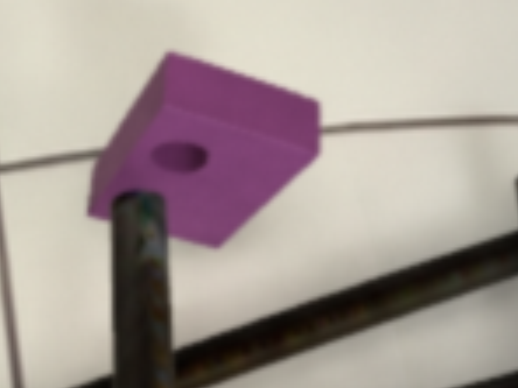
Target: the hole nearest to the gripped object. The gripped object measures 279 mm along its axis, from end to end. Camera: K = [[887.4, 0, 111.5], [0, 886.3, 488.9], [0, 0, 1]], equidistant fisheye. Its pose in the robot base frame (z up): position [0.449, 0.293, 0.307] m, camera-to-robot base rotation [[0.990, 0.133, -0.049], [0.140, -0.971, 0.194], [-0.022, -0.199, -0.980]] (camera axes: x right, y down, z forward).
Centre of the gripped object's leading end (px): [139, 205]
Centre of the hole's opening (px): [180, 157]
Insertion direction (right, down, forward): [0.10, -0.98, 0.20]
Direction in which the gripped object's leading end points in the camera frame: [-0.01, -0.96, 0.28]
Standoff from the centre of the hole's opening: 0.017 m
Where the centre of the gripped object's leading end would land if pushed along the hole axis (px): [143, 161]
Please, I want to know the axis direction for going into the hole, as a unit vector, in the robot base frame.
[-0.04, 1.00, 0.00]
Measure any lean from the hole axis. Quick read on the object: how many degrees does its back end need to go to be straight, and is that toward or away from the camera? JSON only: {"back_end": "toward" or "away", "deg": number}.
{"back_end": "away", "deg": 5}
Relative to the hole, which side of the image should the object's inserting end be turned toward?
Right
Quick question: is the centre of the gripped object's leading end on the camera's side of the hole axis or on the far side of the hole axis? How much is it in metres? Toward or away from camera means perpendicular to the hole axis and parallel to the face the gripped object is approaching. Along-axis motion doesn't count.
0.005 m to the far side
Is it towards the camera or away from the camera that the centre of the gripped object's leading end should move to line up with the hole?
Towards
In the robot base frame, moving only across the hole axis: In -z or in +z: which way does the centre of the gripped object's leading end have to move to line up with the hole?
+z
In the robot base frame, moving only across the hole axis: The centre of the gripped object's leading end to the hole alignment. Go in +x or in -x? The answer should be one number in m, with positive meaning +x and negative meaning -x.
+0.012
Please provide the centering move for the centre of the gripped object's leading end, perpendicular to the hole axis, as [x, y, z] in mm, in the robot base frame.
[11.8, 0.5, 4.6]
